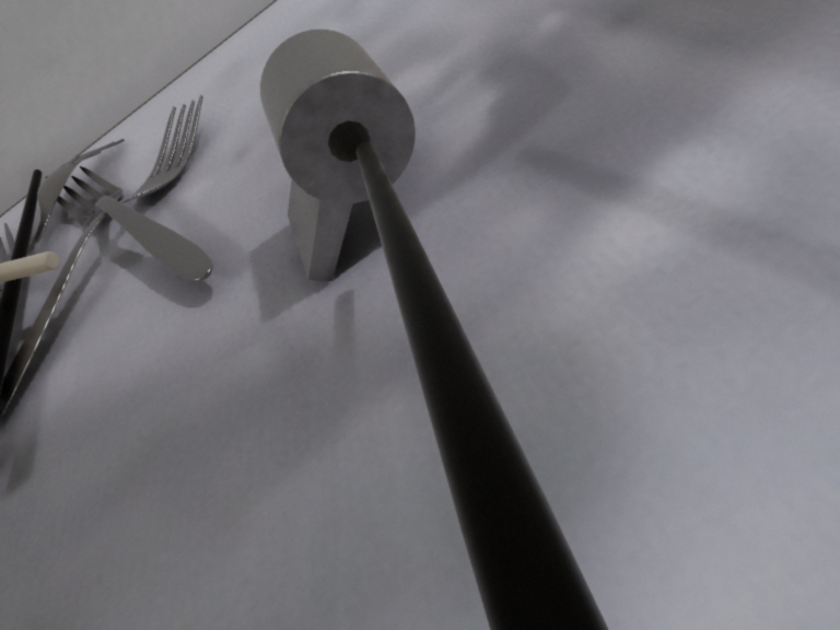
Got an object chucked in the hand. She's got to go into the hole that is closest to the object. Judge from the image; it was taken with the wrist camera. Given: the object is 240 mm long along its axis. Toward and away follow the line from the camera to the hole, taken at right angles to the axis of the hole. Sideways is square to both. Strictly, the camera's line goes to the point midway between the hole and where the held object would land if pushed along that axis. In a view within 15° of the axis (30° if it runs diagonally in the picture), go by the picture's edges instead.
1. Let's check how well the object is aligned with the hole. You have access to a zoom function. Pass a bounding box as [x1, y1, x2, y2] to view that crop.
[280, 70, 420, 210]
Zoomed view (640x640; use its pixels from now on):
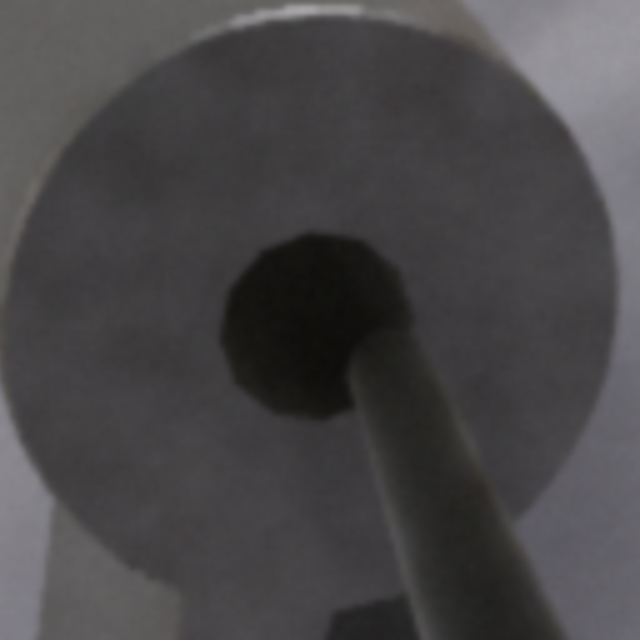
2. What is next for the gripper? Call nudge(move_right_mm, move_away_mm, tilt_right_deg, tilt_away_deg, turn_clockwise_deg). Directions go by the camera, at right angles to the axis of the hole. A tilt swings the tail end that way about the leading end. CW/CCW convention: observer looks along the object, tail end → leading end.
nudge(-2.3, 0.3, 2, 13, 0)
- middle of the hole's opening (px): (317, 328)
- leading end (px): (388, 368)
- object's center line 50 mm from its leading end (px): (485, 621)
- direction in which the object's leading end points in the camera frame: [-0.14, -0.40, 0.90]
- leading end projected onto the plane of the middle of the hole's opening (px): (349, 302)
